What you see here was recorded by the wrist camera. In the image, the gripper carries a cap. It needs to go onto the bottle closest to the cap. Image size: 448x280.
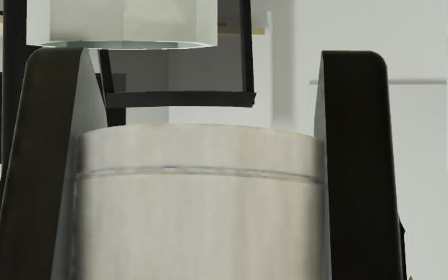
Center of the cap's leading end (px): (203, 143)
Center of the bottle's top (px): (122, 45)
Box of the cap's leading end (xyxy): [76, 119, 331, 162]
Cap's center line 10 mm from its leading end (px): (201, 230)
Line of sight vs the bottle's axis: 87°
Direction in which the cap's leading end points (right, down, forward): [0.03, -0.96, 0.27]
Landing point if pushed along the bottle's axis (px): (203, 41)

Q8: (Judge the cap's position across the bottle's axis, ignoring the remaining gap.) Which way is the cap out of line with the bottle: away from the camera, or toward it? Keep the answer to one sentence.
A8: It is out of line toward the camera.

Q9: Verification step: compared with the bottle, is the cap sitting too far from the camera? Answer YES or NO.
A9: NO

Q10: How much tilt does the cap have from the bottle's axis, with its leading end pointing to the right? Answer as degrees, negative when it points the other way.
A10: 2

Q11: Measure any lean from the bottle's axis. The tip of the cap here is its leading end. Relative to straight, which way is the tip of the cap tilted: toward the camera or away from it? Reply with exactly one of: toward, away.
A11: away

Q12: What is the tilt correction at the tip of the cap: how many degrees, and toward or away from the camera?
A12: 13° toward the camera

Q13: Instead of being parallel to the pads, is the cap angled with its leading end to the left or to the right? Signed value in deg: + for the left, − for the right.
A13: 0
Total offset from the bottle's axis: 14.8 mm
